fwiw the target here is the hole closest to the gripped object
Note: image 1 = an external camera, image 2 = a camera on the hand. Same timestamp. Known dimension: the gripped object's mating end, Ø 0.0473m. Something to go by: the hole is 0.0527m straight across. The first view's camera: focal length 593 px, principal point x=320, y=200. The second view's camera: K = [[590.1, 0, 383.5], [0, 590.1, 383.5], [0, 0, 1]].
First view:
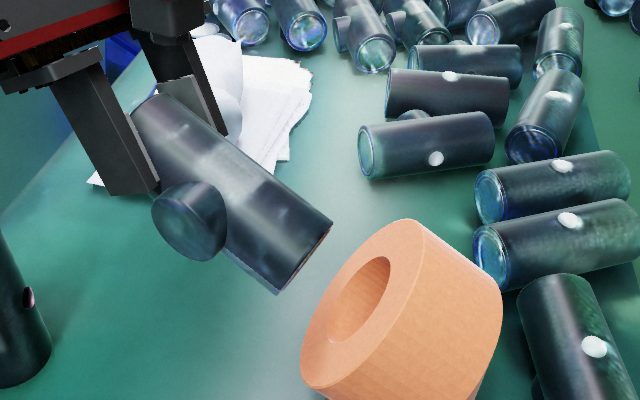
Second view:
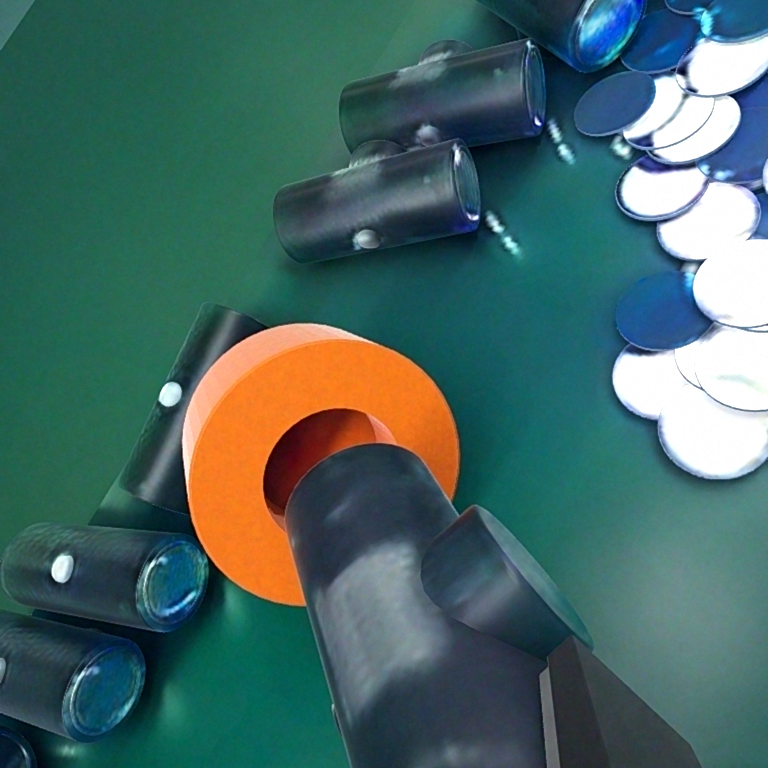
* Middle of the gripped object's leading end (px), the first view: x=306, y=260
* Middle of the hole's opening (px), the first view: x=357, y=298
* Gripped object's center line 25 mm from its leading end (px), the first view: x=268, y=230
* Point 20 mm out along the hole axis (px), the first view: x=327, y=278
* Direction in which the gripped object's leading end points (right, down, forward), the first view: [0.79, 0.61, -0.06]
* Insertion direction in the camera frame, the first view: [0.79, 0.57, 0.23]
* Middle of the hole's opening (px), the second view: x=335, y=478
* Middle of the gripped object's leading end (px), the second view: x=360, y=504
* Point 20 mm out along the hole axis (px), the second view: x=351, y=498
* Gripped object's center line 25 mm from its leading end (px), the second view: x=386, y=563
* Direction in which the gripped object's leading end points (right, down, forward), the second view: [-0.32, -0.48, 0.82]
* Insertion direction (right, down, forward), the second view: [-0.35, -0.20, 0.92]
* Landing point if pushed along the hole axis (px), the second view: x=329, y=465
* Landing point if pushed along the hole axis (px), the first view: x=362, y=298
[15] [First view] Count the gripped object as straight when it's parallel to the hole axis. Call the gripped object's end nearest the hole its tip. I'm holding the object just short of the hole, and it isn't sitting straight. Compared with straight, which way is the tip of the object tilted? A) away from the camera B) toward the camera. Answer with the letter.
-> B
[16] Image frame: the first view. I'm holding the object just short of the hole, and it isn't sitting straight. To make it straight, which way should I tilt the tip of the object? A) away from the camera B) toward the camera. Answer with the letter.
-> A
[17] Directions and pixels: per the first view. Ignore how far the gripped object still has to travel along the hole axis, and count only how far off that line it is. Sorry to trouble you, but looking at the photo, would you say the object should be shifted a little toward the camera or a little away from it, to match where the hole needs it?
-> away
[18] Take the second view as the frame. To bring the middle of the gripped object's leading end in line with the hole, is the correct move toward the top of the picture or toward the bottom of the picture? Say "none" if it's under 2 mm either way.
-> Down
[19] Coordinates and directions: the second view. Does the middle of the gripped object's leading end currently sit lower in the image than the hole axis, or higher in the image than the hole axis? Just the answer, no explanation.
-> Higher
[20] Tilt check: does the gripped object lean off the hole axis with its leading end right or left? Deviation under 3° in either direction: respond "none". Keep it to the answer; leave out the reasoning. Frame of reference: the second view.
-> none
